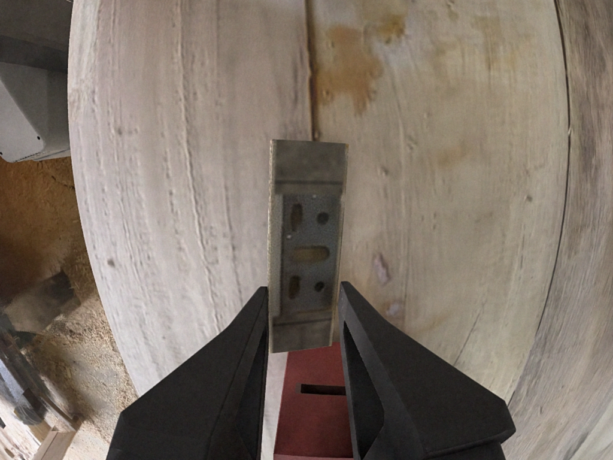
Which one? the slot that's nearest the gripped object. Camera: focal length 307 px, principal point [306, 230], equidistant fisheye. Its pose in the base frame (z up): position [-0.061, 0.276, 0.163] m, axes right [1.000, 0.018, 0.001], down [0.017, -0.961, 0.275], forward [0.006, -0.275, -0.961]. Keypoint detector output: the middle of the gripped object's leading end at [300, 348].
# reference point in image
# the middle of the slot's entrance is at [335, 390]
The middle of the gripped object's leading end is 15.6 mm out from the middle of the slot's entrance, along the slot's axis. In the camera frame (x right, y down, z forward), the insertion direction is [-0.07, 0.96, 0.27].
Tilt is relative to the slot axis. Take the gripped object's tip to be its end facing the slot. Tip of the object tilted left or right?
Right

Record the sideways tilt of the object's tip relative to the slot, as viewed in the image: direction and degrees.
Right, 2°

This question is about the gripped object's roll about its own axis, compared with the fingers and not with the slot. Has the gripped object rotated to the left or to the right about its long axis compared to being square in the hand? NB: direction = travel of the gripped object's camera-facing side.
right

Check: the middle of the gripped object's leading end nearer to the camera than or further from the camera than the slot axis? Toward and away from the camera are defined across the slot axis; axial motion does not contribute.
further

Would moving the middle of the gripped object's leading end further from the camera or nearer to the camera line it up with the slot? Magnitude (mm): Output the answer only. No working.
7 mm nearer

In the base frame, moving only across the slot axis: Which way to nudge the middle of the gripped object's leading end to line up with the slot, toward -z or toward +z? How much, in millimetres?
9 mm +z

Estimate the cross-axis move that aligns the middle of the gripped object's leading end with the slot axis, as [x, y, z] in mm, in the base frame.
[16.0, -0.9, 9.1]

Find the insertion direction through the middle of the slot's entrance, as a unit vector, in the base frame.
[-0.06, -1.00, 0.00]

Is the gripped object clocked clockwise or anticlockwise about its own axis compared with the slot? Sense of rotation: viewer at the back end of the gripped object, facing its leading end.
anticlockwise

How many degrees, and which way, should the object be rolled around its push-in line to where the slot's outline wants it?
18° clockwise.
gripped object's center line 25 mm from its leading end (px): [303, 295]
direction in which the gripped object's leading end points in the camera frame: [-0.05, 0.97, 0.26]
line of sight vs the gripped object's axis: 53 deg
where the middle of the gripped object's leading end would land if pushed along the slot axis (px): [298, 374]
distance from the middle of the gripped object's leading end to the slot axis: 18 mm
